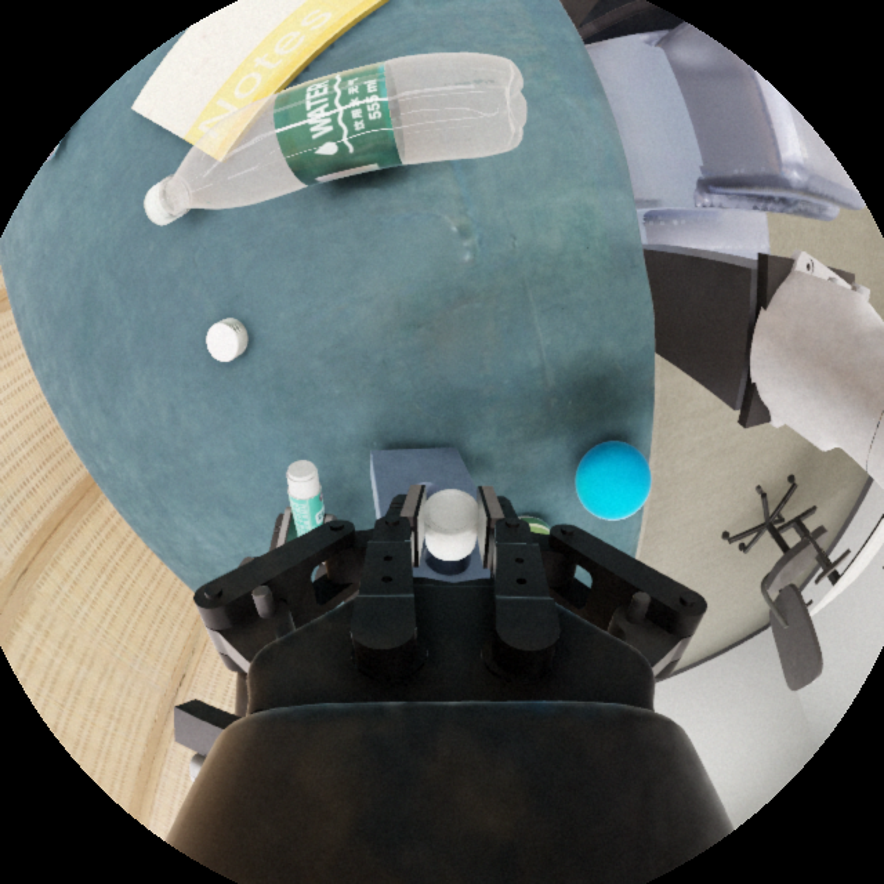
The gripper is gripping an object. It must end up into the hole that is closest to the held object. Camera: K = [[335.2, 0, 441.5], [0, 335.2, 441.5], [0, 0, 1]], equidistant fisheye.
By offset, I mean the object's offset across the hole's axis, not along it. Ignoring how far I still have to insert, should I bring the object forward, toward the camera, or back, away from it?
I should bring it back.
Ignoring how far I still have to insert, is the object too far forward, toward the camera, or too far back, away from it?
It's too far forward.
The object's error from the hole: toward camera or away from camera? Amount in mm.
Toward camera, 3.4 mm.
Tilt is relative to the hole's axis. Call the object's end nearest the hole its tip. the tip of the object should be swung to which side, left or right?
left
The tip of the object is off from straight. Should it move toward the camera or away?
toward
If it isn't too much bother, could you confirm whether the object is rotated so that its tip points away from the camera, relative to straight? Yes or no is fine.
Yes
